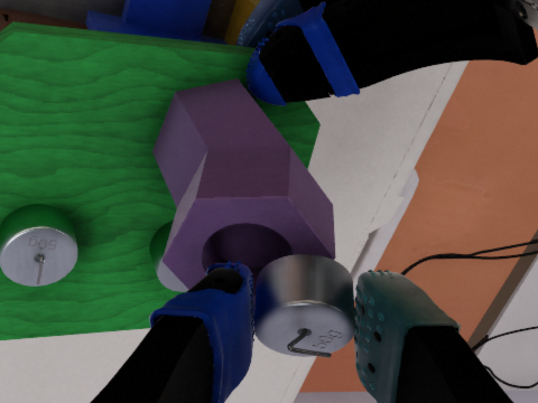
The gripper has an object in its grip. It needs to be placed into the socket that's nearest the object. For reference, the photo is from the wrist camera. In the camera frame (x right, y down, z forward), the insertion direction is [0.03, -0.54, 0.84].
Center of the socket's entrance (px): (248, 260)
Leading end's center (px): (304, 281)
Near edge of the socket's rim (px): (249, 223)
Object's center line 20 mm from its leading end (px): (304, 351)
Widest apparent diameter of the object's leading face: 96 px
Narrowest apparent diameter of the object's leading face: 56 px
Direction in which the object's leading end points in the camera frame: [0.02, -0.72, 0.69]
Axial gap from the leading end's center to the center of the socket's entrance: 10.4 mm
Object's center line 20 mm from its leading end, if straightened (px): (304, 339)
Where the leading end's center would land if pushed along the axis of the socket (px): (305, 256)

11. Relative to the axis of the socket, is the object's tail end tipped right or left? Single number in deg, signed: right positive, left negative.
1

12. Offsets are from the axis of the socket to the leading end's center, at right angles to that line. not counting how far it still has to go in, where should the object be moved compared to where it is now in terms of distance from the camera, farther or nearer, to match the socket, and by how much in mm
farther, 2.9 mm

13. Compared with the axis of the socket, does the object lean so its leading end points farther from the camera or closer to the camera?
Closer

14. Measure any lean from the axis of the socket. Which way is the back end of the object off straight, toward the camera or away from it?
Away from the camera, by 13°.

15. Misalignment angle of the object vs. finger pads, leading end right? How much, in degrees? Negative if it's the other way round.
0

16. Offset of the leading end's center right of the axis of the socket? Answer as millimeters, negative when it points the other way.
15.3
